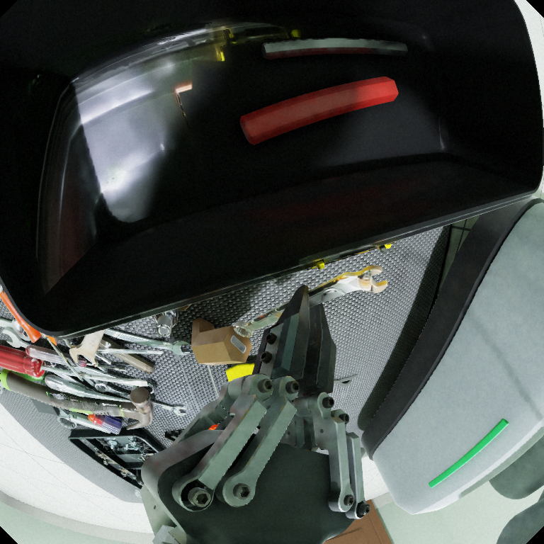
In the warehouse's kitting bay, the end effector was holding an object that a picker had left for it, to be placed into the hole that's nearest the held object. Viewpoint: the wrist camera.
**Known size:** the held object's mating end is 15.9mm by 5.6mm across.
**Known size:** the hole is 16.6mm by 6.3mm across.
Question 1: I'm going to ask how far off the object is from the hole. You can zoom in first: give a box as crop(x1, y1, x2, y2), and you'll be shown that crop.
crop(170, 280, 290, 400)
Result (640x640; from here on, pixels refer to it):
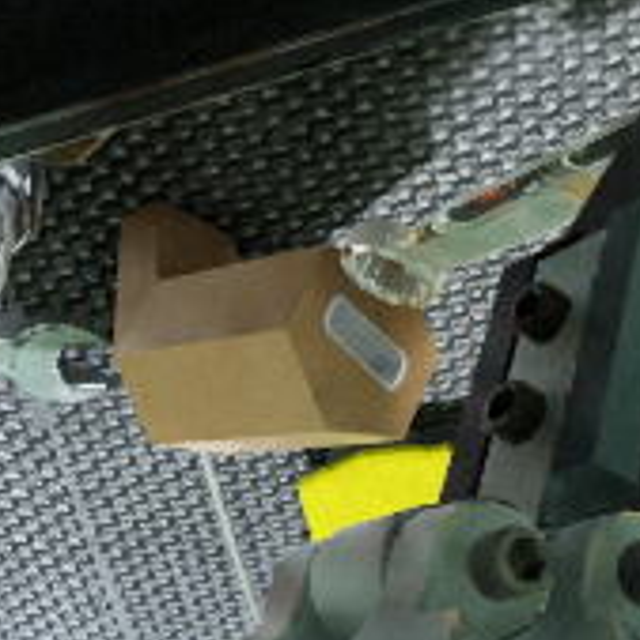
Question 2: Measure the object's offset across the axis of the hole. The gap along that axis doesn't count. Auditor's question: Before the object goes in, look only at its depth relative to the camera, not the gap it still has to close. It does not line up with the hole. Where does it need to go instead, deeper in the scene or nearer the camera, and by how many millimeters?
Deeper in the scene, 3 mm
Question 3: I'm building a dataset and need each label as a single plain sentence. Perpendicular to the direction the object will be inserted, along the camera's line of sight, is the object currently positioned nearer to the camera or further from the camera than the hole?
It is positioned nearer to the camera.
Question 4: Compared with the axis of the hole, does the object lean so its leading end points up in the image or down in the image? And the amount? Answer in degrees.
4.6 degrees down
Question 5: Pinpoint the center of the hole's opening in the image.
(366, 343)
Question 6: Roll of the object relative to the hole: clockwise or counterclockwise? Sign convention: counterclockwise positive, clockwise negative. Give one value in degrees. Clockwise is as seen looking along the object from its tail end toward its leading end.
1.2
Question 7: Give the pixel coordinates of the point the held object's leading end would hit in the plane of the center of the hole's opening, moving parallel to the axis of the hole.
(338, 280)
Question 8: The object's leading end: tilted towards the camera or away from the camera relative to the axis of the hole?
Away
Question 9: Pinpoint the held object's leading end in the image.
(366, 274)
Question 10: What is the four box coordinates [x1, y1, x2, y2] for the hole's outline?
[328, 299, 402, 385]
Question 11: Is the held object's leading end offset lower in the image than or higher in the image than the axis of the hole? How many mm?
10 mm higher
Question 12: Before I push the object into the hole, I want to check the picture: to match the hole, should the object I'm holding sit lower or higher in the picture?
lower
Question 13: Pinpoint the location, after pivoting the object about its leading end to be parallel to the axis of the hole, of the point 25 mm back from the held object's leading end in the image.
(492, 248)
